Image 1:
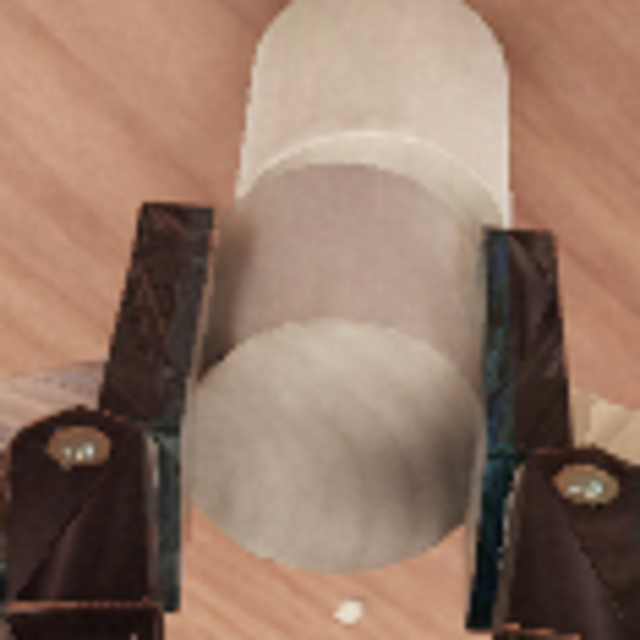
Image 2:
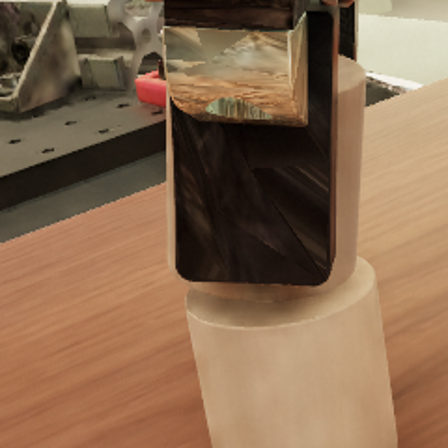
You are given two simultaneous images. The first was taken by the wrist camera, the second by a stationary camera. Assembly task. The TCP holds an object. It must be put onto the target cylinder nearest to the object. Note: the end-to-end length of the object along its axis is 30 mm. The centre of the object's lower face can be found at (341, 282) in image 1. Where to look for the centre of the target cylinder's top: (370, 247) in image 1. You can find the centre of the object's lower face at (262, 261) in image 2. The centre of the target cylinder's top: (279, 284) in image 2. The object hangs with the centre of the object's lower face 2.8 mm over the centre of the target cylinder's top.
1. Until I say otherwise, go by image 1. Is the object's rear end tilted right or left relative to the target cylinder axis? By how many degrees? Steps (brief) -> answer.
Leading end at (341, 282)
20 mm back along its center line: (335, 393)
If it were straight, that would be at (331, 419)
The difference has a component of 2.3 px right
At about 10.51 px/mm, that's 2.3 / 10.51 = 0.2 mm
Its rear end leans asin(0.2 / 20) = 1° that way, so its leading end points left
Answer: 1 degree right
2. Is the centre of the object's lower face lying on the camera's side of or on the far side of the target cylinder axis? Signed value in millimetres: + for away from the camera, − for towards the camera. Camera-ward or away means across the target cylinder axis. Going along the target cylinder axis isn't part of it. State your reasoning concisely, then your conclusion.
Image 1: leading end at (341, 282), target cylinder at (370, 247)
Image 2: leading end at (262, 261), target cylinder at (279, 284)
Let g be the gap along the axis, d the offset away from image 1's camera, and s the offset to the right in image 1
s ≈ -2.8 mm
In image 1 it looks 3.8 mm out along the axis: 0.65 g + 0.76 d + 0.01 s = 3.8
In image 2 it looks 3.8 mm out along the axis: 0.92 g + 0.07 d - 0.38 s = 3.8
Solving: g = 2.8 mm, d = 2.7 mm
Answer: 2.7
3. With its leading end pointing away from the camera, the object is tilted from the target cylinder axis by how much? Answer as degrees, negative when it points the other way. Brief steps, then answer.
Leading end at (341, 282)
20 mm back along its center line: (335, 393)
If it were straight, that would be at (331, 419)
The difference has a component of 24.8 px towards the camera
At about 7.47 px/mm, that's 24.8 / 7.47 = 3.3 mm
Its rear end leans asin(3.3 / 20) = 9° that way, so its leading end points away from the camera
Answer: 9
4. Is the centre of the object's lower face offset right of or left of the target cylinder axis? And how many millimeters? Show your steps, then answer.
Leading end at (341, 282), target cylinder at (370, 247)
Gap along the axis ≈ 2.8 mm
Pushed straight on, it lands at (342, 264)
Its miss has a component of 27.1 px left
Scale that way ≈ 9.65 px/mm
Offset = 27.1 / 9.65 = 2.8 mm
Answer: 2.8 mm left
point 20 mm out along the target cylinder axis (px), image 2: (259, 157)
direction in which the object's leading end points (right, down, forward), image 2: [-0.03, 0.92, 0.39]
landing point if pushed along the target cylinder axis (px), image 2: (264, 278)
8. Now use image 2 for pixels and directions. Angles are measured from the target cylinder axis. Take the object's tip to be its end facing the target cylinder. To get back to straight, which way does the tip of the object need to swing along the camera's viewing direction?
Toward the camera
